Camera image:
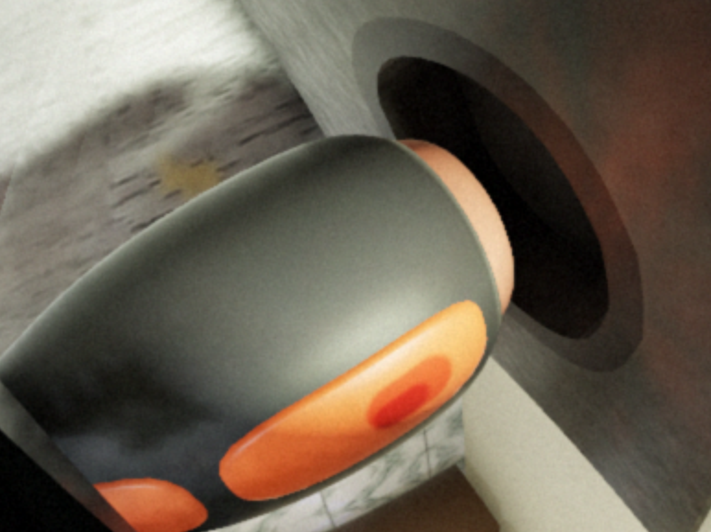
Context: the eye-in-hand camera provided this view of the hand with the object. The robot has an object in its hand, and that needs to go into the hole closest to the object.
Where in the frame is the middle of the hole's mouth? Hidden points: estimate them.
x=484, y=202
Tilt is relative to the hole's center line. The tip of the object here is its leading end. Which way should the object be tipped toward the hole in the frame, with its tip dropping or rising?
rising
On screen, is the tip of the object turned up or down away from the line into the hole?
down
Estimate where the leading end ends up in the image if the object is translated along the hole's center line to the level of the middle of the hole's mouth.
x=484, y=206
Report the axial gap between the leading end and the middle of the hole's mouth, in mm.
0.0 mm
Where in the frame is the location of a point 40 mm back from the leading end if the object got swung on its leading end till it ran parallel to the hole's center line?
x=174, y=436
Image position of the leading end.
x=484, y=206
